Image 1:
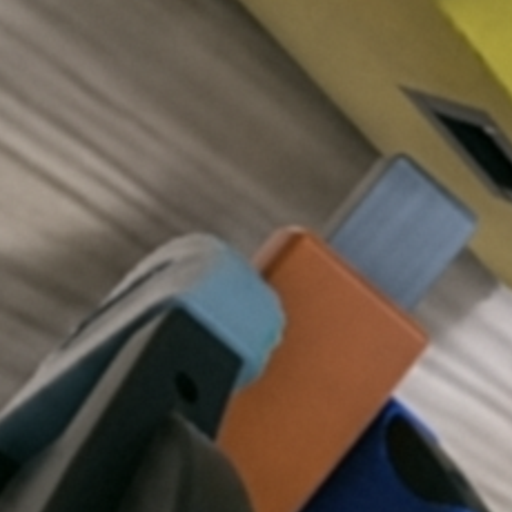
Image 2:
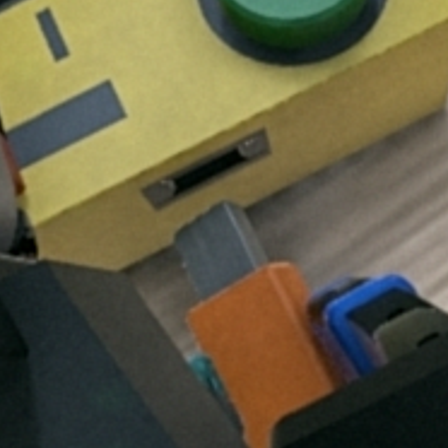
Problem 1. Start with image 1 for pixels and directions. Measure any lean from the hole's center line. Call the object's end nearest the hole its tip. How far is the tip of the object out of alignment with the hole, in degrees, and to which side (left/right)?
2 degrees, right
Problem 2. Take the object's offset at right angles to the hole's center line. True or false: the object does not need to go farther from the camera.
False
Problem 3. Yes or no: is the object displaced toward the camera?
Yes
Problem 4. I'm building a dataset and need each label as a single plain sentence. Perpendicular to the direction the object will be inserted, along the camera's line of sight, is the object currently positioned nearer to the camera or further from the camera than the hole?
It is positioned nearer to the camera.
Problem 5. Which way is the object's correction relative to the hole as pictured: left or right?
Right
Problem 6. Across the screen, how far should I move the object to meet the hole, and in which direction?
3 mm to the right
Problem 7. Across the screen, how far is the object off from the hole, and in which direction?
3 mm to the left
